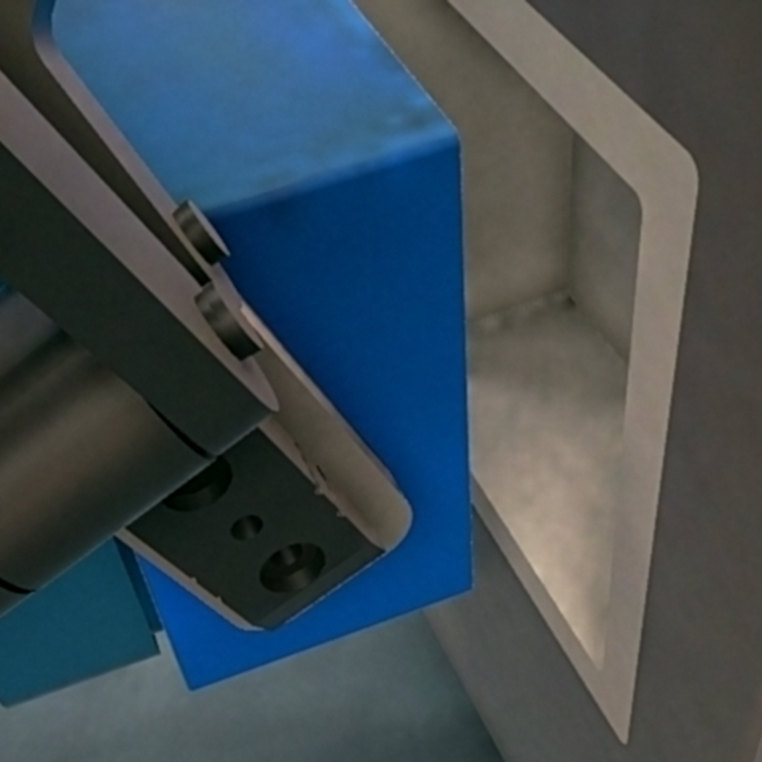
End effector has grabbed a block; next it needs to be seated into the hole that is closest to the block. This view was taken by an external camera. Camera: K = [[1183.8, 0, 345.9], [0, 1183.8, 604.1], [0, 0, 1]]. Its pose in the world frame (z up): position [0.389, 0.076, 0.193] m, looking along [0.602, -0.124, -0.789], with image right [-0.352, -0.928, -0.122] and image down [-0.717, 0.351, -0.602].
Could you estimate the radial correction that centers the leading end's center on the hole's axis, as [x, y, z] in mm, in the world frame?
[-10.9, 0.0, -4.7]
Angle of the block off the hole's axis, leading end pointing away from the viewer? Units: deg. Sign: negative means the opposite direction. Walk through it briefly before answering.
If it were straight, the block would be seen about 77° from end-on
It's seen about 76° from end-on
Its rear end leans 77 - 76 = 1° toward the viewer, so its leading end points away from the viewer
=> 1
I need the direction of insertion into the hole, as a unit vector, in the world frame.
[0.00, -1.00, 0.00]
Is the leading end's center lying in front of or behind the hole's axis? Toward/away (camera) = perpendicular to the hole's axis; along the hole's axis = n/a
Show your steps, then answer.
Leading end at [362, 245], hole at [478, 302]
Gap along the axis ≈ 9.9 mm
Pushed straight in, it lands at [438, 219]
Its miss has a component of 14.4 px away from the viewer
Scale that way ≈ 2.58 px/mm
Offset = 14.4 / 2.58 = 5.6 mm
=> behind
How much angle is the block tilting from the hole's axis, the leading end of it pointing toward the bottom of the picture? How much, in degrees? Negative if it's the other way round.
1
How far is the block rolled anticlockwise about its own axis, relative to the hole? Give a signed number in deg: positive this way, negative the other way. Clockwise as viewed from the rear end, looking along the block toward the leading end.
-1
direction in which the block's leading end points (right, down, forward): [0.93, -0.34, 0.13]
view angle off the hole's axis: 72°
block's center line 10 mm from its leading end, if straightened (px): [283, 271]
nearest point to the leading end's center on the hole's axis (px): [400, 329]
